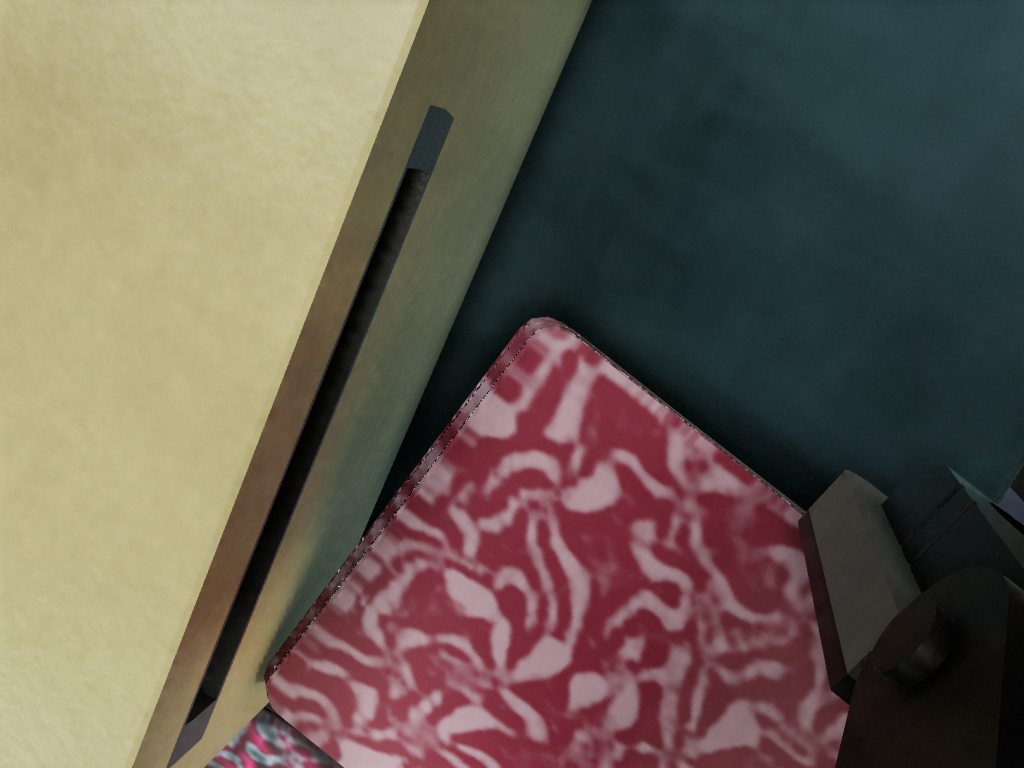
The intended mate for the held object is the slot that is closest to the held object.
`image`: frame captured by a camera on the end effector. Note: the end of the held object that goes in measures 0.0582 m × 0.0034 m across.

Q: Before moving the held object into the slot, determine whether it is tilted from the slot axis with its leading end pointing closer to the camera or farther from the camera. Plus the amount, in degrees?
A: 8° closer
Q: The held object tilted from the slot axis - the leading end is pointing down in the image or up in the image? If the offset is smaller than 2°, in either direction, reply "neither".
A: up
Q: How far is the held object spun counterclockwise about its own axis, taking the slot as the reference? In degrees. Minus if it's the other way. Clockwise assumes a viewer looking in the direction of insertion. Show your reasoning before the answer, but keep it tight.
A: Across its leading end, its midline runs from (261, 669) to (523, 322)
Matched to the slot, that would run from (258, 671) to (524, 321)
So it's rolled about 1° counterclockwise
Final answer: 1
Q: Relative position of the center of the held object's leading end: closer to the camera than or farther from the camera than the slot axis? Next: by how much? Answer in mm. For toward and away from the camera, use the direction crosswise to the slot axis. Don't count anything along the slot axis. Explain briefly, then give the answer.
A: Leading end at (383, 507), slot at (301, 463)
Gap along the axis ≈ 6.2 mm
Pushed straight in, it lands at (334, 482)
Its miss has a component of 38.5 px farther from the camera
Scale that way ≈ 2.59 px/mm
Offset = 38.5 / 2.59 = 14.9 mm
Final answer: 14.9 mm farther
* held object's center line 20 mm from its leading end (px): (524, 620)
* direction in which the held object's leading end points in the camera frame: [-0.79, -0.62, 0.03]
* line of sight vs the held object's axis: 87°
